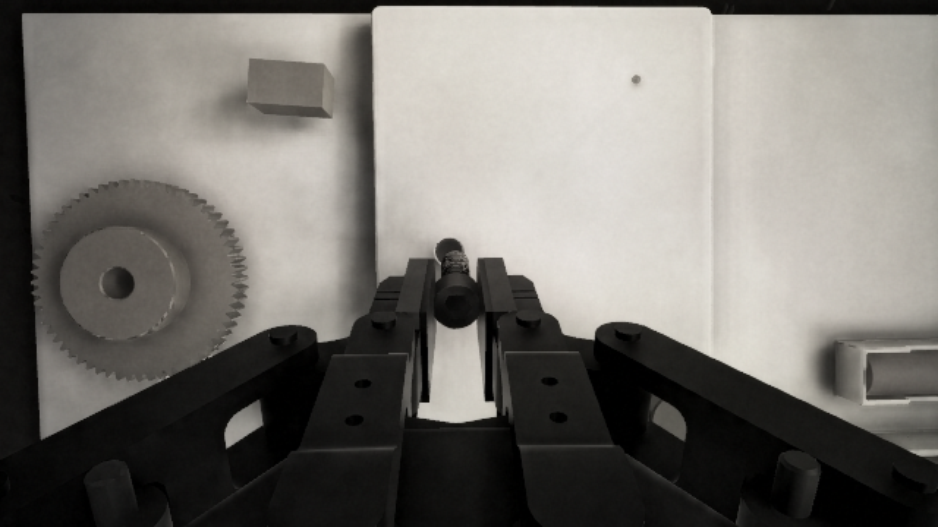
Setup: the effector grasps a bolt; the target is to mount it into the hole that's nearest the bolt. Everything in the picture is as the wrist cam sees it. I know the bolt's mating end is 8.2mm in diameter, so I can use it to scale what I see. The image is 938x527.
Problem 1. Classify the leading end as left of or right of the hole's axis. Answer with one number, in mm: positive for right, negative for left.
1.7

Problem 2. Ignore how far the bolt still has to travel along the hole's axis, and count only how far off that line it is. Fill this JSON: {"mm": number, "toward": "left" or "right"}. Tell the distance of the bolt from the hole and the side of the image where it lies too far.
{"mm": 1.7, "toward": "right"}
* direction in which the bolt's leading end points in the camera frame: [-0.04, -0.41, 0.91]

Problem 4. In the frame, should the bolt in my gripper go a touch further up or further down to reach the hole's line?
up

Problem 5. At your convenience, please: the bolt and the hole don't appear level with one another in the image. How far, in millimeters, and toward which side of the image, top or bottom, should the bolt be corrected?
Toward the top, 3.0 mm
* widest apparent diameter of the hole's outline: 29 px
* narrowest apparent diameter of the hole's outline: 29 px
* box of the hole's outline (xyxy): [434, 238, 463, 267]

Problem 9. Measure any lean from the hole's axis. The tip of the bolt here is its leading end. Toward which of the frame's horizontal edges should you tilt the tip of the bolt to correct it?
Toward the bottom edge

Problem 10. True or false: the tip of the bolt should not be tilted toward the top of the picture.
True
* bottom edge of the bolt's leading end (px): (455, 275)
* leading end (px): (455, 263)

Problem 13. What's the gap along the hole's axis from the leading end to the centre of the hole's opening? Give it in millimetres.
Hard to tell from nearly end-on: roughly 0 to 17 mm. A look from the side would settle it.
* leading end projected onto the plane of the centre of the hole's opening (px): (454, 262)
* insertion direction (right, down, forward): [-0.04, -0.04, 1.00]
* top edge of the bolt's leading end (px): (455, 250)
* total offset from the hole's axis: 3.5 mm
